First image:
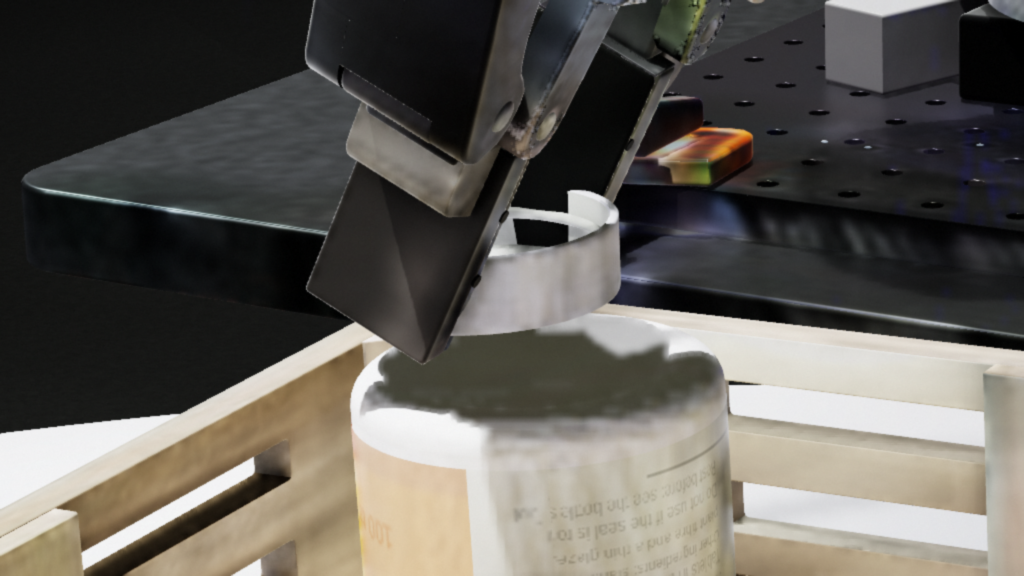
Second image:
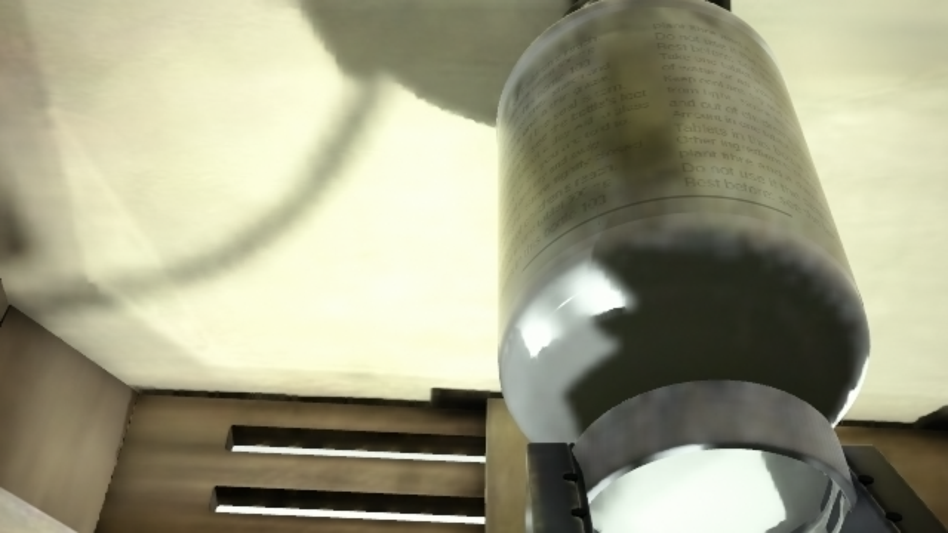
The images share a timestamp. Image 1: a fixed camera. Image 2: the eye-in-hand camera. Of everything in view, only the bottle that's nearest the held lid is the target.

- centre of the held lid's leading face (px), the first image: (486, 295)
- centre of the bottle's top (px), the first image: (535, 361)
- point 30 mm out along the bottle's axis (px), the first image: (522, 165)
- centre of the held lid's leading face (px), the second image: (701, 471)
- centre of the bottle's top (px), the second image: (685, 388)
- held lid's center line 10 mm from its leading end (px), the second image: (711, 528)
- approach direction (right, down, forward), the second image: [0.02, -0.66, 0.75]
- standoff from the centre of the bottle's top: 0.010 m
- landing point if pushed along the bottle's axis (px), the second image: (692, 417)
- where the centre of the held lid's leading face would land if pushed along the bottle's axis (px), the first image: (491, 361)
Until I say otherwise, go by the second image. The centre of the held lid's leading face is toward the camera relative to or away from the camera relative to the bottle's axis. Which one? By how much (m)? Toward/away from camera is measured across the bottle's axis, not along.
away, 0.007 m
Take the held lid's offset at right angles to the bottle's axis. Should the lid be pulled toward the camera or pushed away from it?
pulled
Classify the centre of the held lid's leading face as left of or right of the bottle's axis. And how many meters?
0.000 m
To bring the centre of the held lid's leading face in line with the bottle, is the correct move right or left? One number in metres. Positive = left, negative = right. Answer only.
0.000
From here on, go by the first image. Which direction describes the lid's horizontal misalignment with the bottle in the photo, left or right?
Left
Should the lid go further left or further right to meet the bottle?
right
